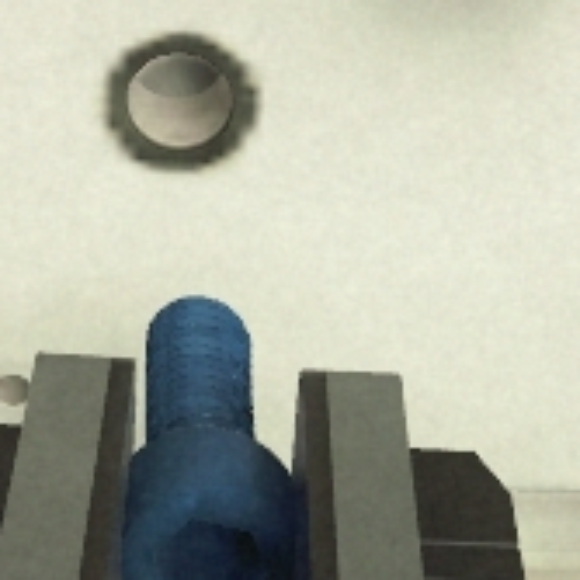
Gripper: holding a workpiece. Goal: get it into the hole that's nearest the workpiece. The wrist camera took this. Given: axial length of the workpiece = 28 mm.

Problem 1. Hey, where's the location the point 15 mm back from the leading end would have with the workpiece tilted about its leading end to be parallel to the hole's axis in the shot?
(206,454)
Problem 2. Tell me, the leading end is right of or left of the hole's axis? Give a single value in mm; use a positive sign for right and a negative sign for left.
+0.2
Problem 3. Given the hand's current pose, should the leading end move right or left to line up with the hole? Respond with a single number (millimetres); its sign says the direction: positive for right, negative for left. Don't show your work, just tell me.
-0.2
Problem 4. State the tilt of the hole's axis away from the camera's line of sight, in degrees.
27
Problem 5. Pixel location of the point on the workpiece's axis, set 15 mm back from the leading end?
(204,455)
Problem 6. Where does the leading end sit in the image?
(198,340)
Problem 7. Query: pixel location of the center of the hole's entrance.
(179,104)
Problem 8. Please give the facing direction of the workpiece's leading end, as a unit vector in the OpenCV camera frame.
[-0.04, -0.50, 0.86]
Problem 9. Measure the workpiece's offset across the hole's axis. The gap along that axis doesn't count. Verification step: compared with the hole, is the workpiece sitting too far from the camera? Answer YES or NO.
YES
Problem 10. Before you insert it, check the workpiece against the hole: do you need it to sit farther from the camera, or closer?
Closer
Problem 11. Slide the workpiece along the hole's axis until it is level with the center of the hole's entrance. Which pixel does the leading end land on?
(184,134)
